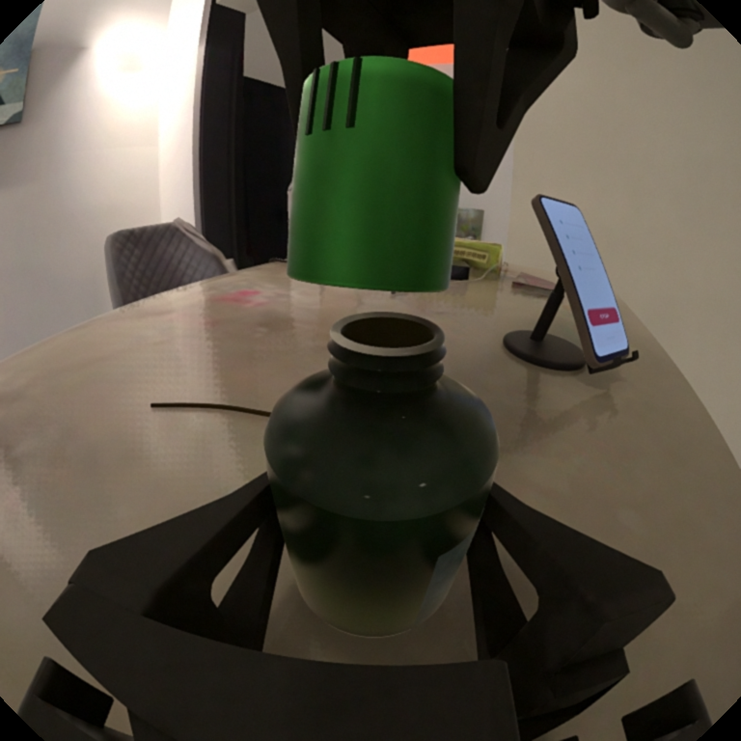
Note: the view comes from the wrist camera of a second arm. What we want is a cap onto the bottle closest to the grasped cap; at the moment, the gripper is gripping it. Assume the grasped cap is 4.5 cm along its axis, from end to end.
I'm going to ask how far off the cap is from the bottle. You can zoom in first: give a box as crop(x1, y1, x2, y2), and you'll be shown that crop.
crop(200, 60, 570, 430)
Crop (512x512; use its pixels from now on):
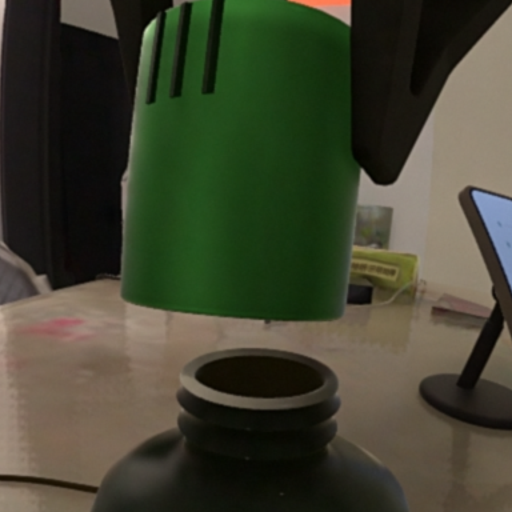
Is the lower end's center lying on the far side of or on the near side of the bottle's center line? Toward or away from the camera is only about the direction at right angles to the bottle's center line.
Far side
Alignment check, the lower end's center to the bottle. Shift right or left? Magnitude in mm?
4.8 mm right
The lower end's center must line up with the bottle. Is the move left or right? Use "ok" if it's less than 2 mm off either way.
Right
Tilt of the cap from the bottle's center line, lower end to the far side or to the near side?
Near side
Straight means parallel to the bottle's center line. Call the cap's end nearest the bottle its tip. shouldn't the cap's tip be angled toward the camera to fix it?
no
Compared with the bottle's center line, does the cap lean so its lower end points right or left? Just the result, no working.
Left
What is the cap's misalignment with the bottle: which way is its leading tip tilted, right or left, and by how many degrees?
Left, 3 degrees
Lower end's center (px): (232, 302)
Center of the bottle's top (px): (260, 370)
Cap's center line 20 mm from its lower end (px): (243, 182)
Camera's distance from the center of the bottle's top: 7.4 cm
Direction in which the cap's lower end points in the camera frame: [-0.09, 0.93, 0.37]
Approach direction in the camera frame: [-0.03, 0.89, 0.46]
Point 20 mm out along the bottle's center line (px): (265, 242)
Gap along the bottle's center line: 9.2 mm
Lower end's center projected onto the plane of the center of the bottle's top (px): (231, 355)
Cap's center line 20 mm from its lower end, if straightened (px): (235, 181)
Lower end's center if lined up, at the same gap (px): (262, 313)
